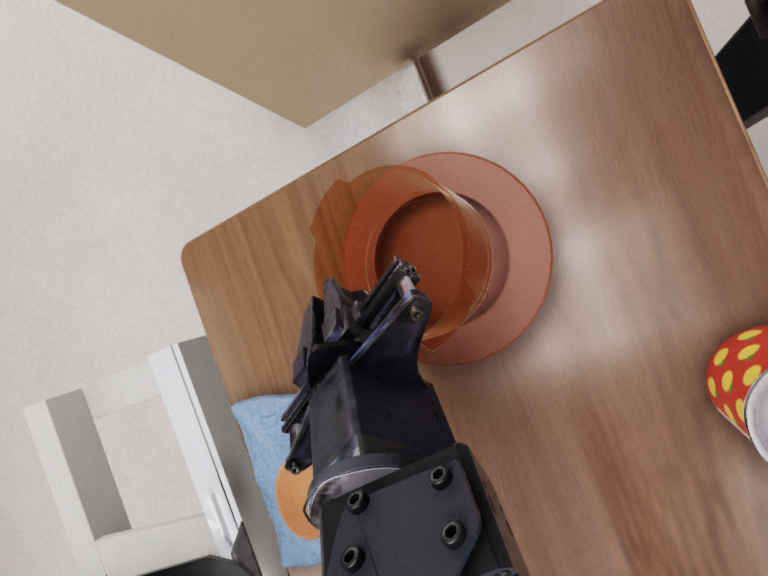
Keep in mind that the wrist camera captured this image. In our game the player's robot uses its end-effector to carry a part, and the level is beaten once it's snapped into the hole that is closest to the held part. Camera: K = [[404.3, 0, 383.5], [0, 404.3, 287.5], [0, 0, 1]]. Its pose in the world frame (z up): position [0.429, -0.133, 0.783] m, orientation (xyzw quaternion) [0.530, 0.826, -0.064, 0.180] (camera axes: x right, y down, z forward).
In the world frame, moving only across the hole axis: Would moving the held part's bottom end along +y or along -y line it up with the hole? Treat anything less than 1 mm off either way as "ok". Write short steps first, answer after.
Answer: Move right ≈ 0.5 mm, along [-0.40, 0.92, 0.00]
Move down in the image ≈ -0.2 mm, along [0.92, 0.40, 0.00]
y: 0.5 × 0.92 + -0.2 × 0.4 = 0.4 mm
Answer: ok

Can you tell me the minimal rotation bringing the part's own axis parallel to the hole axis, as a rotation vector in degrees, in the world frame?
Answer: [-14, 0, 0]

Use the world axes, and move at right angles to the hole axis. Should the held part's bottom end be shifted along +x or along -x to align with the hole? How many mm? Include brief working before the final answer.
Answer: Move right ≈ 0.5 mm, along [-0.40, 0.92, 0.00]
Move down in the image ≈ -0.2 mm, along [0.92, 0.40, 0.00]
x: 0.5 × -0.4 + -0.2 × 0.92 = -0.4 mm
Answer: -x, 0.4 mm

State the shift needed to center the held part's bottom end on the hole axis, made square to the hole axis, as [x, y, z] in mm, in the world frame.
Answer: [-0.4, 0.4, 0.0]

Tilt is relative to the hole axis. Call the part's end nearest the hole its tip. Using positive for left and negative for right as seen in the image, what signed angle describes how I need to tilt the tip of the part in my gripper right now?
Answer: 13°

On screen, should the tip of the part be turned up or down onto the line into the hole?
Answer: up

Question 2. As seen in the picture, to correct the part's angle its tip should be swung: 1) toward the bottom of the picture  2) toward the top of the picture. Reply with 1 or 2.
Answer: 2

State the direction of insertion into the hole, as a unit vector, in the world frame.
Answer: [0.00, 0.00, -1.00]
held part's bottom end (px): (422, 263)
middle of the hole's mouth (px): (437, 261)
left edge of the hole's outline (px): (374, 260)
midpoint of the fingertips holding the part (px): (332, 298)
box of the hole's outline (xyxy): [375, 192, 509, 328]
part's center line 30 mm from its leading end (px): (392, 259)
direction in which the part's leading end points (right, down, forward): [0.56, 0.01, 0.83]

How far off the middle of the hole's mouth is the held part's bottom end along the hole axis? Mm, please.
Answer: Unclear from nearly end-on: probably 24 to 50 mm. A side view would help.
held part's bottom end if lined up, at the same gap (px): (423, 262)
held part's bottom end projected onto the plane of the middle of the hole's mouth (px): (437, 261)
